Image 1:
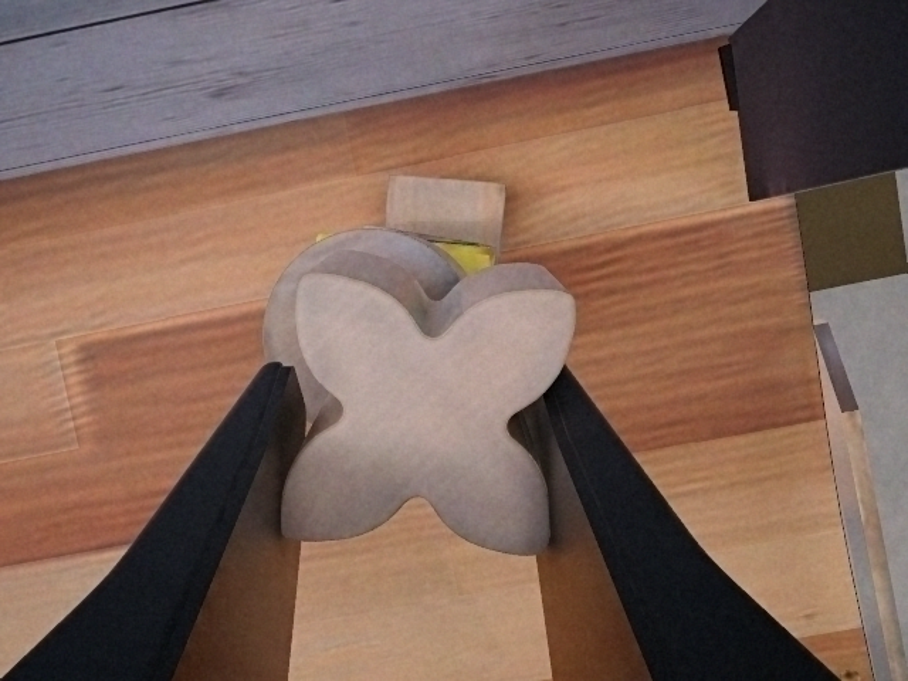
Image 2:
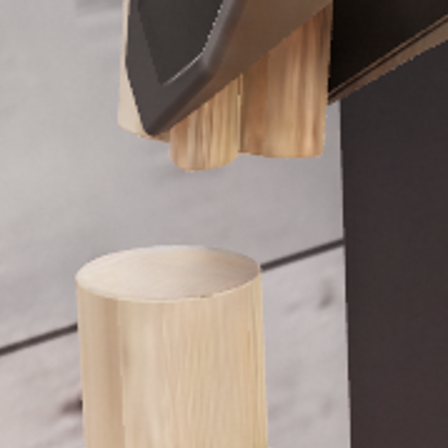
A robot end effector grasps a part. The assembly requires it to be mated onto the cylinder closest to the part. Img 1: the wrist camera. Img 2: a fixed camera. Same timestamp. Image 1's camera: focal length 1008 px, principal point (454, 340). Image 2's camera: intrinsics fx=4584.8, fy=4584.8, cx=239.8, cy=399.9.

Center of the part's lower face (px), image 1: (429, 364)
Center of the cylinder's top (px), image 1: (369, 336)
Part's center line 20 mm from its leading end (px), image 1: (426, 407)
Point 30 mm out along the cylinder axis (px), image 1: (330, 360)
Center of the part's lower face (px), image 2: (219, 140)
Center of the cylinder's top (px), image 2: (168, 271)
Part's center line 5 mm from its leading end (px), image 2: (221, 109)
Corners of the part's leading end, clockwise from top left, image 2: (111, 125), (253, 108), (330, 156), (185, 174)
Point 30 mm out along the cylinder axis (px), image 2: (159, 80)
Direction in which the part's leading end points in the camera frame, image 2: [-0.05, 0.93, 0.37]
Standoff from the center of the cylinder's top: 19 mm
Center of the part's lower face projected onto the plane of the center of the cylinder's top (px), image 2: (225, 262)
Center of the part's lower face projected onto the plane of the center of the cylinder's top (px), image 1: (440, 348)

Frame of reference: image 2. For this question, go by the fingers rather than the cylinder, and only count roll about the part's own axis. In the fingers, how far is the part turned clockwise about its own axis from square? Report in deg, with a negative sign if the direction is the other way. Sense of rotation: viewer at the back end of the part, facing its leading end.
5

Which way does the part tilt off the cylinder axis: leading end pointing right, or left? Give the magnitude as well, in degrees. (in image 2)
Left, 5 degrees

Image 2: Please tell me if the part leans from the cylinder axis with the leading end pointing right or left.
Left

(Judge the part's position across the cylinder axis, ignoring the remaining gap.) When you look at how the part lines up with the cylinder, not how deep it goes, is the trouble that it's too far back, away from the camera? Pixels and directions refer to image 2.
Yes

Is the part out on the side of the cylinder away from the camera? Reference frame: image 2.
Yes

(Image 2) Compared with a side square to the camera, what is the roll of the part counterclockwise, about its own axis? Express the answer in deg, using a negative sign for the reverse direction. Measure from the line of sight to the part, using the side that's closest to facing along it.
29

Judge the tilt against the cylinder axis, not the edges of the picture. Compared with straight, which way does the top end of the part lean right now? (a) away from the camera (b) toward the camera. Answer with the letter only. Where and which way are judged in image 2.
b

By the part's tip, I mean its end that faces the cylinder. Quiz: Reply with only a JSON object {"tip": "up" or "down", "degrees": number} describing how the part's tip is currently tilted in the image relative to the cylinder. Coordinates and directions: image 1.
{"tip": "up", "degrees": 5}

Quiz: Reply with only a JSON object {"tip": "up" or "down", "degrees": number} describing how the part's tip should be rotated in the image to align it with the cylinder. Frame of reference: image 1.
{"tip": "down", "degrees": 5}
